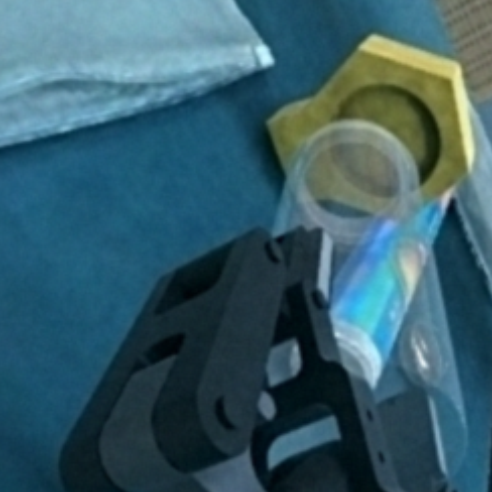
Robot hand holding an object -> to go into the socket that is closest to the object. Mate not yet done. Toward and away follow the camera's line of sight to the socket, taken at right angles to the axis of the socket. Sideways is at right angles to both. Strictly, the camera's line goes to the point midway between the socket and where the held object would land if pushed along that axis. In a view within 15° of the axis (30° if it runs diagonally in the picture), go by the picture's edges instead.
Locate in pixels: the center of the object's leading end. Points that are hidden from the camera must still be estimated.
(353, 172)
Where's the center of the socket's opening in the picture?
(383, 144)
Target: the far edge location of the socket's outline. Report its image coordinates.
(356, 187)
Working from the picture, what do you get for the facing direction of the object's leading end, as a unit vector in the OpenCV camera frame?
[-0.01, -0.61, 0.79]
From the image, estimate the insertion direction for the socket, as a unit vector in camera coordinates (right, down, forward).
[0.23, -0.60, 0.76]
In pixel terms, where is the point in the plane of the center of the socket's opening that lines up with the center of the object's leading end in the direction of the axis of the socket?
(356, 167)
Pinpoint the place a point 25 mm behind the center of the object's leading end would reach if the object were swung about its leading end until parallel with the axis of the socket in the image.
(340, 192)
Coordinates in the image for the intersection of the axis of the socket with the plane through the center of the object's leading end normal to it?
(380, 148)
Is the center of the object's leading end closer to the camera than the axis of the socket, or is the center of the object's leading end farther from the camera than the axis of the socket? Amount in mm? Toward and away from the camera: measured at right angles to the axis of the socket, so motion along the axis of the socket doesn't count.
20 mm farther
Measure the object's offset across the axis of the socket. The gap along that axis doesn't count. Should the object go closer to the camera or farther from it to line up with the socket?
Closer
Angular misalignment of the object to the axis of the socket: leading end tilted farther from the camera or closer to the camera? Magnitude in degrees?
8 degrees farther
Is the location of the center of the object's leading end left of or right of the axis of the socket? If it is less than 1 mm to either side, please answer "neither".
Left
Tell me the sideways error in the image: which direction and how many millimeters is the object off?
Left, 6 mm
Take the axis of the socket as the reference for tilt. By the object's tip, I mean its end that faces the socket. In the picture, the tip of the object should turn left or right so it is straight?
right
